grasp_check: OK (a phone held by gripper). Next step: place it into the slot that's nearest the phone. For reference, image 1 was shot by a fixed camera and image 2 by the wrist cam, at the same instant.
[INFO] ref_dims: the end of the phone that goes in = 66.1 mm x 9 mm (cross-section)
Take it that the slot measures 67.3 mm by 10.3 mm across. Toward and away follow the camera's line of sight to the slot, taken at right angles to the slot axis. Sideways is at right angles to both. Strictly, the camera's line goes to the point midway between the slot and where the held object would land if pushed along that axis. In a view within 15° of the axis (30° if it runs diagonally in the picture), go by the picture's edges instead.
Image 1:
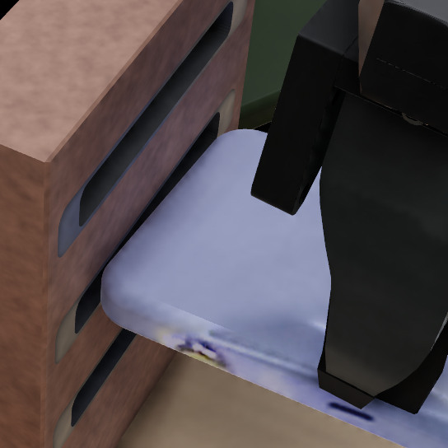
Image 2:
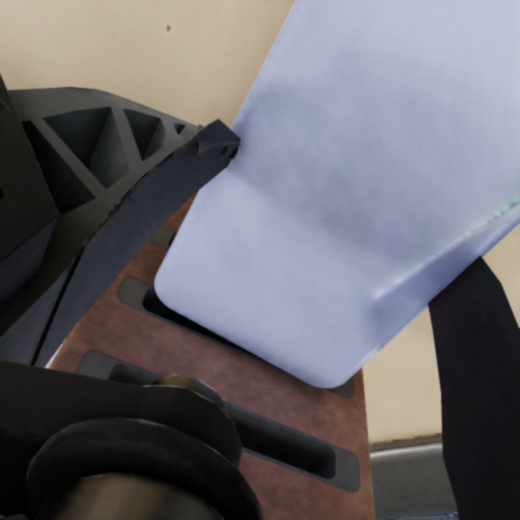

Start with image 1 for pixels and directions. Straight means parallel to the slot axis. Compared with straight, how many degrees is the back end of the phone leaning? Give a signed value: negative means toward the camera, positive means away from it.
-3.0°
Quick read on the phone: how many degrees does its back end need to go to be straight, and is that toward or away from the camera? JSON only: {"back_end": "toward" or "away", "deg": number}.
{"back_end": "away", "deg": 3.0}
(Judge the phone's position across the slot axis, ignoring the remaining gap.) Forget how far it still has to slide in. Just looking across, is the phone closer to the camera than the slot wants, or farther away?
closer
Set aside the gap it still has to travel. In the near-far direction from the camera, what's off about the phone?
It's too near the camera.
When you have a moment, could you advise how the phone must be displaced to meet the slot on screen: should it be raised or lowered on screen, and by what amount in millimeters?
Lowered, 2.1 mm
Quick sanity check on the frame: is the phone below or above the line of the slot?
Above
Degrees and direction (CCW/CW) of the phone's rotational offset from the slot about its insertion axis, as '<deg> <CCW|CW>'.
6.3 CW
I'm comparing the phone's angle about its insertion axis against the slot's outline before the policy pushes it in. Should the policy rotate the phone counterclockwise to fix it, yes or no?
Yes.
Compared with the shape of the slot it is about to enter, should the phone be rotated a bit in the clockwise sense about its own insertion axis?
No
